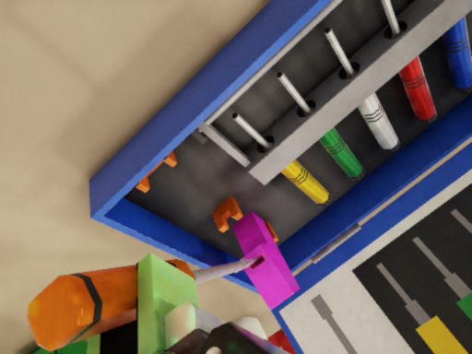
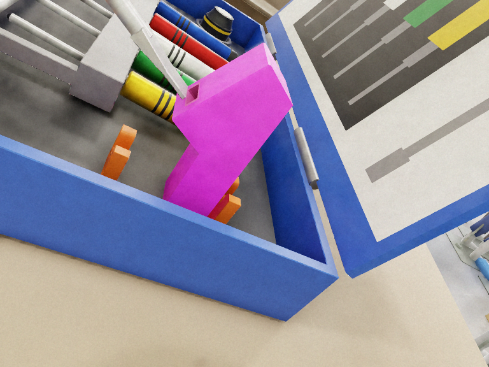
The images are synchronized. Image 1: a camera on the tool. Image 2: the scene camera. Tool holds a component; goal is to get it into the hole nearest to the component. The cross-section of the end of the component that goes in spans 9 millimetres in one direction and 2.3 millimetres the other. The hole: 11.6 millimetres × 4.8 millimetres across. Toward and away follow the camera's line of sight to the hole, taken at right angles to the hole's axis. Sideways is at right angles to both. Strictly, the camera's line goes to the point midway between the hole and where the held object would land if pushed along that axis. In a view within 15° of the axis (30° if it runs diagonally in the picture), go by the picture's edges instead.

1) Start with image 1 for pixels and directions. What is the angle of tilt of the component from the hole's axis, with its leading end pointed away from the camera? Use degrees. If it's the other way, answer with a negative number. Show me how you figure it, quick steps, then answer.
If it were straight, the component would be seen about 20° from end-on
It's seen about 19° from end-on
Its rear end leans 20 - 19 = 1° toward the camera, so its leading end points away from the camera
=> +1

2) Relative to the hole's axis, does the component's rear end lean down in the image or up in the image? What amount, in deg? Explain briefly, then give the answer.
Leading end at (251, 262)
50 mm back along its center line: (223, 270)
If it were straight, that would be at (221, 270)
The difference has a component of 0.5 px up in the image
At about 1.85 px/mm, that's 0.5 / 1.85 = 0.3 mm
Its rear end leans asin(0.3 / 50) = 0° that way
=> 0°

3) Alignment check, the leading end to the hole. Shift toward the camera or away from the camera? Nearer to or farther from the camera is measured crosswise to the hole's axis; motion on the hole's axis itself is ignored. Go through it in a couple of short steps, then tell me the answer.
Image 1: leading end at (251, 262), hole at (256, 261)
Image 2: leading end at (185, 93), hole at (192, 93)
Let g be the gap along the axis, d the offset away from image 1's camera, and s the offset downward in image 1
s ≈ -0.4 mm
In image 1 it looks 3.4 mm out along the axis: 0.33 g + 0.94 d = 3.4
In image 2 it looks 1.6 mm out along the axis: 0.94 g - 0.26 d - 0.21 s = 1.6
Solving: g = 2.4 mm, d = 2.8 mm
=> Toward
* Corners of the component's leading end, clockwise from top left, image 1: (245, 265), (255, 257), (257, 260), (247, 267)
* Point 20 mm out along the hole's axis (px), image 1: (246, 264)
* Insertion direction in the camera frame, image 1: [0.37, 0.13, 0.92]
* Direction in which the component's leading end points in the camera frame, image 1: [0.36, 0.14, 0.92]
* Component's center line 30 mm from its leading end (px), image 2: (129, 17)
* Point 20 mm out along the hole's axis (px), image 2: (158, 46)
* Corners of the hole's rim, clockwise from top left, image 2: (188, 89), (198, 83), (197, 98), (186, 104)
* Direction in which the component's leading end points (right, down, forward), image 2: [0.50, 0.67, 0.56]
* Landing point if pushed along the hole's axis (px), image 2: (189, 98)
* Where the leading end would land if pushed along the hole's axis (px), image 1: (252, 262)
